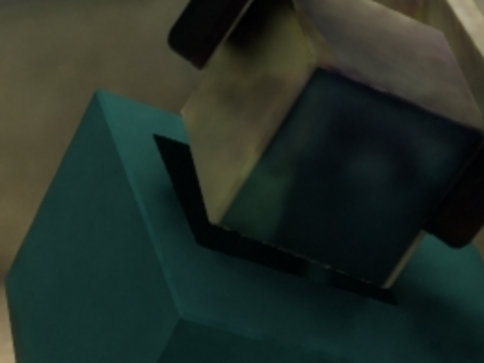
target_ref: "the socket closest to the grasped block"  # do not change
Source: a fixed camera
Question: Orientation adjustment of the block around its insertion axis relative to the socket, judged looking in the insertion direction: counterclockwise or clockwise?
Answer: counterclockwise

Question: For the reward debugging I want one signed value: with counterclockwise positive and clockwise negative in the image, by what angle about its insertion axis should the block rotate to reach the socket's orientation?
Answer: 2°

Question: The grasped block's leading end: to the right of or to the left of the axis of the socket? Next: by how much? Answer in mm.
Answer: left, 0.1 mm

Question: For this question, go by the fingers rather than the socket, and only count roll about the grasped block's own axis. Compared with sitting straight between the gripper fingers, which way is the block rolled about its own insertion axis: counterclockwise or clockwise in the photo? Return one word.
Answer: counterclockwise

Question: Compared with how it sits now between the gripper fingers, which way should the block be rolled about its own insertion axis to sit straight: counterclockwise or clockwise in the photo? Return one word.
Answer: clockwise

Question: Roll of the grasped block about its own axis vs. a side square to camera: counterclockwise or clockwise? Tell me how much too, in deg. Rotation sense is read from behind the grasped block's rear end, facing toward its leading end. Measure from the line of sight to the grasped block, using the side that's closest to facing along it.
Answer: counterclockwise, 26 deg

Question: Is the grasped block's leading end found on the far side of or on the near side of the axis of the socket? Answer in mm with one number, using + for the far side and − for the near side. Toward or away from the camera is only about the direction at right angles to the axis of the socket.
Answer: -3.1

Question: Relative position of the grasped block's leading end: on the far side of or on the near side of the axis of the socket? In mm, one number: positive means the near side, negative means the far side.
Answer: 3.1

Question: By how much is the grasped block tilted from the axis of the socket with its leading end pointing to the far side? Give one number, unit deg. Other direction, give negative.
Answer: 3
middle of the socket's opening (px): [273, 218]
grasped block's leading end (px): [281, 200]
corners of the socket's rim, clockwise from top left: [151, 132], [339, 194], [400, 307], [197, 245]
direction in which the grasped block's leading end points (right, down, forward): [-0.50, 0.76, 0.42]
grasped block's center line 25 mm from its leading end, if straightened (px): [361, 49]
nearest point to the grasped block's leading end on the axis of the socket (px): [286, 194]
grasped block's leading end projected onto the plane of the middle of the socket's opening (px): [268, 225]
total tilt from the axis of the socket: 5 deg
